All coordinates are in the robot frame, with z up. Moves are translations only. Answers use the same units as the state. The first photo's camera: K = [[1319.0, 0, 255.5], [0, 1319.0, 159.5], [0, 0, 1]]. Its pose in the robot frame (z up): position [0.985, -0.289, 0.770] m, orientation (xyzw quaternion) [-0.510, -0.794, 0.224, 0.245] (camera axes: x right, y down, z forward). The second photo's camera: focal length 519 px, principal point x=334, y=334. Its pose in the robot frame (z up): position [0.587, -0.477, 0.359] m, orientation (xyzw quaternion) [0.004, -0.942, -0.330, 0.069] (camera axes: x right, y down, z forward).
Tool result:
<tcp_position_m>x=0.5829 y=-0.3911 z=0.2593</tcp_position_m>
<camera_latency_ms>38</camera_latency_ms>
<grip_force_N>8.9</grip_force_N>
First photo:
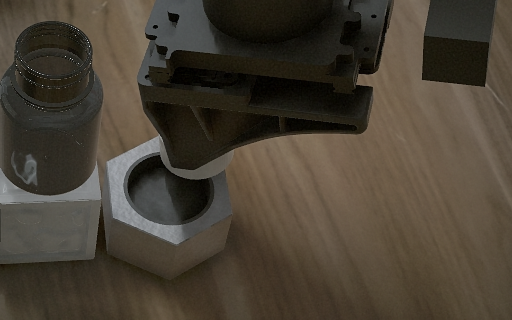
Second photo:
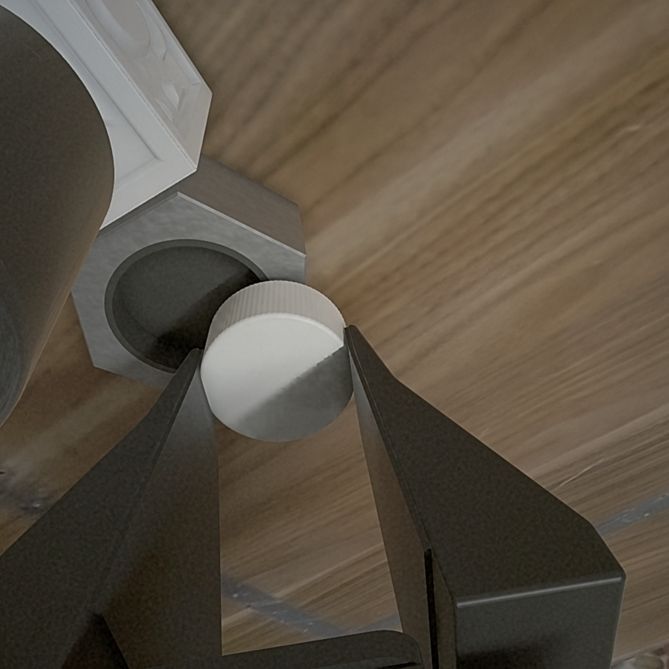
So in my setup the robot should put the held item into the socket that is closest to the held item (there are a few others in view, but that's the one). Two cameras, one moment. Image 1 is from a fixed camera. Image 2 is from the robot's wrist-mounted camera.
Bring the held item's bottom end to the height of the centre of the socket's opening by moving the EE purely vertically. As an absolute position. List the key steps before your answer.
Now at x=0.5829 y=-0.3911 z=0.2593
Move by x=0.0000 y=0.0000 z=-0.0081
x: 0.5829 + 0.0000 = 0.5829
y: -0.3911 + 0.0000 = -0.3911
z: 0.2593 - 0.0081 = 0.2512
Answer: x=0.5829 y=-0.3911 z=0.2512
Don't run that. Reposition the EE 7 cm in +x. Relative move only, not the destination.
x=0.0700 y=0.0000 z=0.0000
